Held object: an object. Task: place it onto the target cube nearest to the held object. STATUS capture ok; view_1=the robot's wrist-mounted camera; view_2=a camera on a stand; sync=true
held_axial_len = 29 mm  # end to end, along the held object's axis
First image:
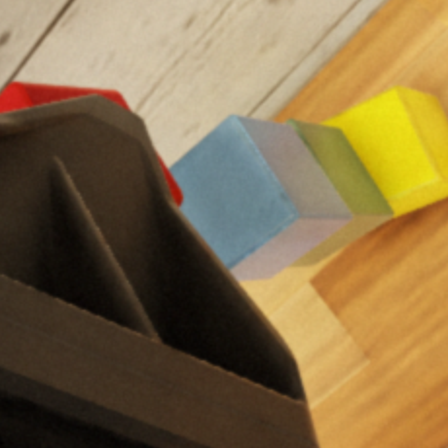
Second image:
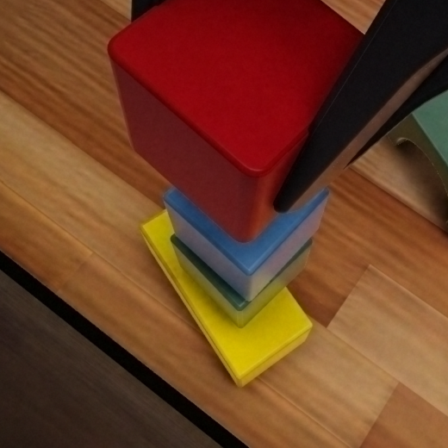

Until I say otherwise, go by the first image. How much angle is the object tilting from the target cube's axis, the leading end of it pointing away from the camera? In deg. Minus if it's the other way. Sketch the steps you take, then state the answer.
Leading end at x=107, y=183
10 mm back along its center line: x=74, y=184
If it were straight, that would be at x=75, y=181
The difference has a component of 0.3 px farther from the camera
At about 3.72 px/mm, that's 0.3 / 3.72 = 0.1 mm
Its rear end leans asin(0.1 / 10) = 1° that way, so its leading end points closer to the camera
So: -1
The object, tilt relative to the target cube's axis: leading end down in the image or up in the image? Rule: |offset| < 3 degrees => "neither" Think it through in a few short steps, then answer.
Leading end at x=107, y=183
10 mm back along its center line: x=74, y=184
If it were straight, that would be at x=75, y=181
The difference has a component of 3.3 px down in the image
At about 5.06 px/mm, that's 3.3 / 5.06 = 0.7 mm
Its rear end leans asin(0.7 / 10) = 4° that way, so its leading end points up in the image
So: up
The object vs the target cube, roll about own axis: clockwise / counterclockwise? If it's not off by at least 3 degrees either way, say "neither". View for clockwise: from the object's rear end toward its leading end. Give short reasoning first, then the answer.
Across its leading end, its midline runs from x=75, y=128 to x=141, y=243
Matched to the target cube, that would run from x=76, y=128 to x=141, y=243
So it's rolled about 0°
So: neither
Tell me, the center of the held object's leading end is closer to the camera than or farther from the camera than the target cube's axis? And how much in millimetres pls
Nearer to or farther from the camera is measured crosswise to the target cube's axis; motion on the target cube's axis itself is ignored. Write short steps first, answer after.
The first image: leading end at x=107, y=183, target cube at x=218, y=198
The second image: leading end at x=239, y=142, target cube at x=247, y=193
Let g be the gap along the axis, d the offset away from the first image's camera, and s the offset downward in the first image
s ≈ -1.9 mm
In the first image it looks 22.7 mm out along the axis: 0.54 g + 0.84 d + 0.01 s = 22.7
In the second image it looks 9.3 mm out along the axis: 0.38 g - 0.92 d + 0.14 s = 9.3
Solving: g = 35.5 mm, d = 4.2 mm
So: farther, 4.2 mm
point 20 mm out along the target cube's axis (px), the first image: x=167, y=195
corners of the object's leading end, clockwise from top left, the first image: x=117, y=84, x=189, y=200, x=97, y=282, x=37, y=168
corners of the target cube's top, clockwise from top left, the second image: x=159, y=196, x=244, y=118, x=331, y=189, x=250, y=276
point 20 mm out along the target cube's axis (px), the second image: x=246, y=157
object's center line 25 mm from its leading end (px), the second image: x=248, y=66
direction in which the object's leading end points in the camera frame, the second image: [-0.16, 0.41, 0.90]
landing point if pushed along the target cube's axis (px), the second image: x=242, y=210
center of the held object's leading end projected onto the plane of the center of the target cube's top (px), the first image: x=203, y=189
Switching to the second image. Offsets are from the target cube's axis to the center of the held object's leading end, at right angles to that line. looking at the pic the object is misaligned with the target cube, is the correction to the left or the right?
to the right
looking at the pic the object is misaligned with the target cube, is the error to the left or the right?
to the left
